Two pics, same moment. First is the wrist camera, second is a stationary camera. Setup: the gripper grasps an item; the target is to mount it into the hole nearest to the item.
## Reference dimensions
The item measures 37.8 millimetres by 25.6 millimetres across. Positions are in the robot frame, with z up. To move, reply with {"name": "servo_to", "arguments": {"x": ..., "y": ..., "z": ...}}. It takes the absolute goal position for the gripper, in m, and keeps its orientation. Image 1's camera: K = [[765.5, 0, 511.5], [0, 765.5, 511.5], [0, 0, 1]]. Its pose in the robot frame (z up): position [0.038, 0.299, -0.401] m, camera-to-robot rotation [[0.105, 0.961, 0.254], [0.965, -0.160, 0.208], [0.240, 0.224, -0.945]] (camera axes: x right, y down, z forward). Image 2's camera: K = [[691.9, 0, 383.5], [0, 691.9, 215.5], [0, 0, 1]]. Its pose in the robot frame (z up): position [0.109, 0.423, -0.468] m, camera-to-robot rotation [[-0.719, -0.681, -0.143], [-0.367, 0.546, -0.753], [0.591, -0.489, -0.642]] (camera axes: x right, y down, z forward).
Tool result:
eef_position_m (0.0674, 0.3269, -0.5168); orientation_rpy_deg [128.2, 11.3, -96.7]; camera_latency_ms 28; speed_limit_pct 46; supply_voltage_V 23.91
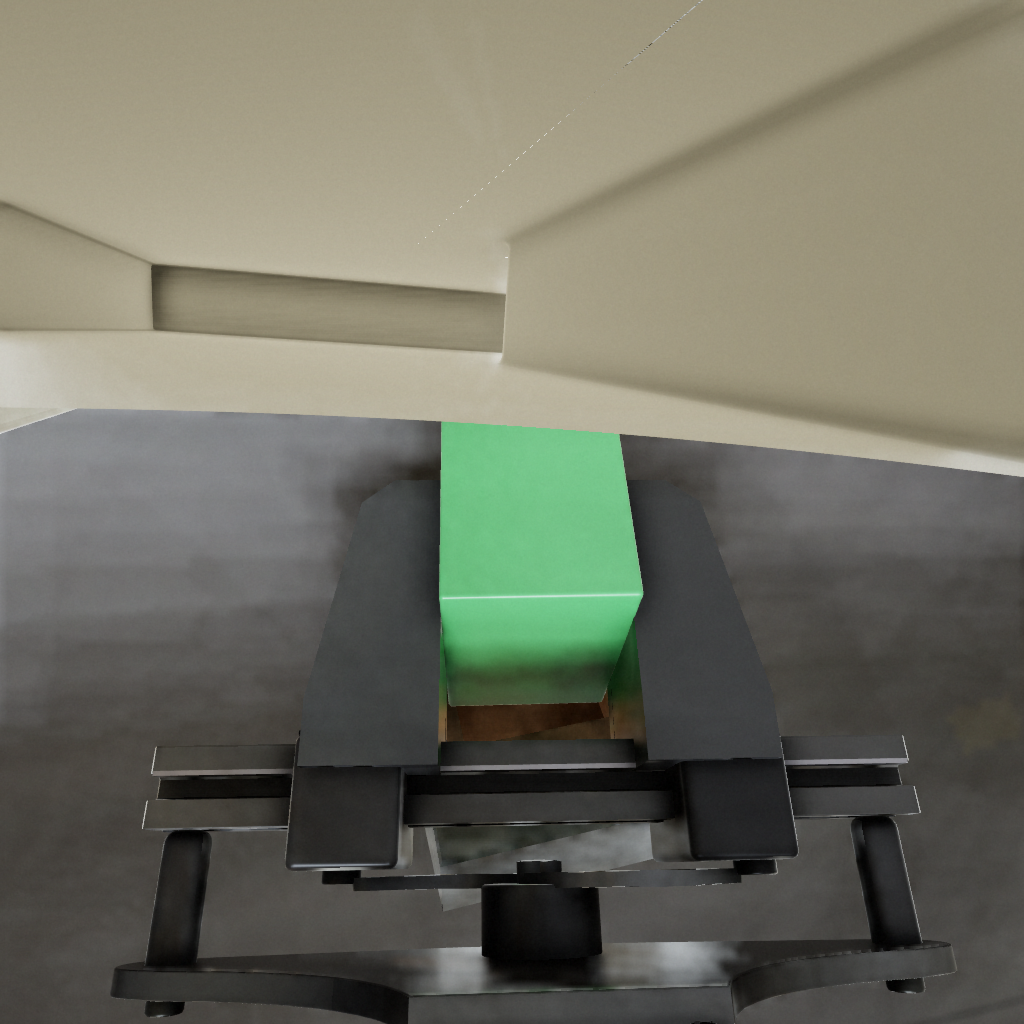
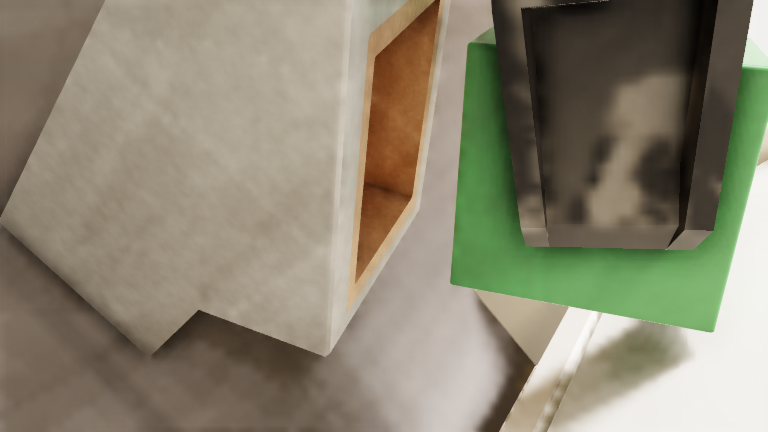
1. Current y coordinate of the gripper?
0.3269
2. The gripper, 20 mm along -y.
{"name": "servo_to", "arguments": {"x": 0.0674, "y": 0.3069, "z": -0.5168}}
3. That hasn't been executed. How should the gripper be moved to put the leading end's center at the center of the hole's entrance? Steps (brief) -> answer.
Now at (0.0674, 0.3269, -0.5168)
Move by (0.0096, 0.0009, -0.0092)
x: 0.0674 + 0.0096 = 0.0770
y: 0.3269 + 0.0009 = 0.3278
z: -0.5168 - 0.0092 = -0.5260
Final answer: {"name": "servo_to", "arguments": {"x": 0.0770, "y": 0.3278, "z": -0.5260}}
